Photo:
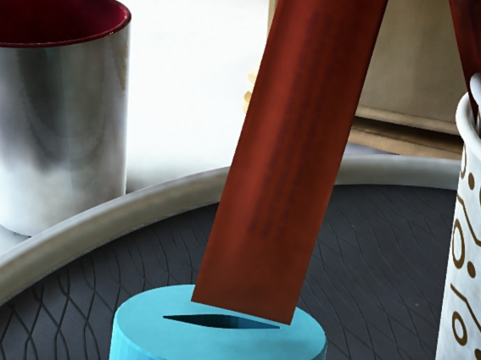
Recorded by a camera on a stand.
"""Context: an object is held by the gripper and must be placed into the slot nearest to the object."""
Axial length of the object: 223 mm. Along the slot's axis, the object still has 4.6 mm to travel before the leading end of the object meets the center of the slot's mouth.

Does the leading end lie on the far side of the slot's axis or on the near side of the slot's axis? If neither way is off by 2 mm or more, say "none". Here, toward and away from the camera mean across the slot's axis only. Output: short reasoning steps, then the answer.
Leading end at [240, 313], slot at [222, 321]
Gap along the axis ≈ 4.6 mm
Pushed straight in, it lands at [238, 331]
Its miss has a component of 7.8 px to the near side
Scale that way ≈ 1.61 px/mm
Offset = 7.8 / 1.61 = 4.8 mm
Answer: near side

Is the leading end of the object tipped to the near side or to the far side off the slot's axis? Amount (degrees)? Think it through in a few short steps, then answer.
If it were straight, the object would be seen about 69° from end-on
It's seen about 69° from end-on
Its tail end leans 69 - 69 = 0°
Answer: 0 degrees

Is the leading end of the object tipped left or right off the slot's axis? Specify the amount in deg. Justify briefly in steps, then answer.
Leading end at [240, 313]
50 mm back along its center line: [298, 119]
If it were straight, that would be at [266, 112]
The difference has a component of 32.0 px right
At about 4.11 px/mm, that's 32.0 / 4.11 = 7.8 mm
Its tail end leans asin(7.8 / 50) = 9° that way, so its leading end points left
Answer: 9 degrees left

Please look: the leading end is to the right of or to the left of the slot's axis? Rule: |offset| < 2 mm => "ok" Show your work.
Leading end at [240, 313], slot at [222, 321]
Gap along the axis ≈ 4.6 mm
Pushed straight in, it lands at [238, 331]
Its miss has a component of 17.4 px right
Scale that way ≈ 3.98 px/mm
Offset = 17.4 / 3.98 = 4.4 mm
Answer: right

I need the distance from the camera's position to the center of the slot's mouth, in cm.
15.9 cm

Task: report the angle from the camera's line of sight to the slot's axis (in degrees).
68

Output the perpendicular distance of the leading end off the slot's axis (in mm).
6.5
